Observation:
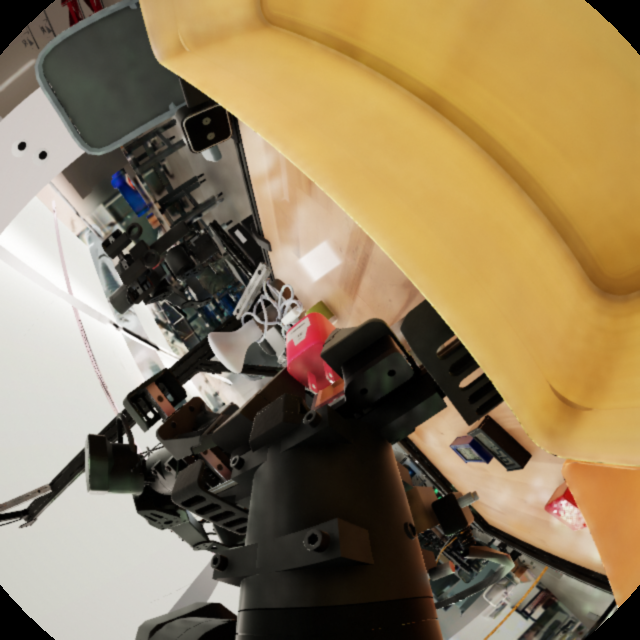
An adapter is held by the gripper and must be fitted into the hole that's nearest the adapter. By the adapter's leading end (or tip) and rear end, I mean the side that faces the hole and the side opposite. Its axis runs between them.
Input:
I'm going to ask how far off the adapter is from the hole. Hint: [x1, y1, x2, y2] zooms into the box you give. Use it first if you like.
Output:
[260, 290, 400, 430]
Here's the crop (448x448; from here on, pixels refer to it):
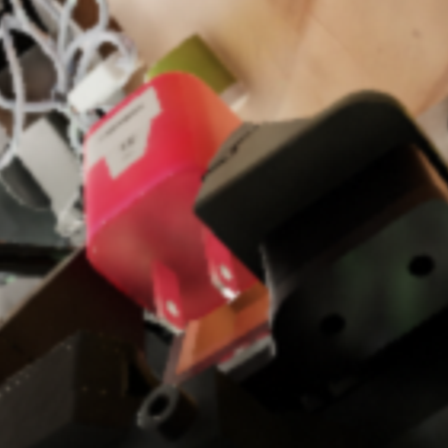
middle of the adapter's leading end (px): (227, 237)
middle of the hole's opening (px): (262, 276)
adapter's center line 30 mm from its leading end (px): (136, 156)
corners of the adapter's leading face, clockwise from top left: (176, 216), (256, 157), (289, 262), (194, 326)
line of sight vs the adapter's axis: 55.6°
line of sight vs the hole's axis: 71.7°
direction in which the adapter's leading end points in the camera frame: [0.64, 0.63, 0.45]
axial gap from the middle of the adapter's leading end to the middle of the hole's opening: 10.6 mm
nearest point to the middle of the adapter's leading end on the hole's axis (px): (233, 239)
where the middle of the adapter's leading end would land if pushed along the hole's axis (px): (255, 273)
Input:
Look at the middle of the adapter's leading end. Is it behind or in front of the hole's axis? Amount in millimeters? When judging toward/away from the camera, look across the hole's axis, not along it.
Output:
Hard to tell from this view: somewhere between 1.0 mm in front and 9.0 mm behind. I'd look again from closer, or from another side.
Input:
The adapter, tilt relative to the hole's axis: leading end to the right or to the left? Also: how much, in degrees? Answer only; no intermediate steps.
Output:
right, 8.4°
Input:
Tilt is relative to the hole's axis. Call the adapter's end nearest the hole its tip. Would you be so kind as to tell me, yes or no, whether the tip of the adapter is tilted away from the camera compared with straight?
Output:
Yes
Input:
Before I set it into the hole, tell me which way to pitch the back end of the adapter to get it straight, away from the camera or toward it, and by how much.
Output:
Away from the camera by 19.8°
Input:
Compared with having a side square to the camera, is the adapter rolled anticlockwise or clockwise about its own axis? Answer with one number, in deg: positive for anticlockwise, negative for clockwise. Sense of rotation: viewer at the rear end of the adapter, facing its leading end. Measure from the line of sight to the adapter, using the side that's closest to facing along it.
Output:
-21.8
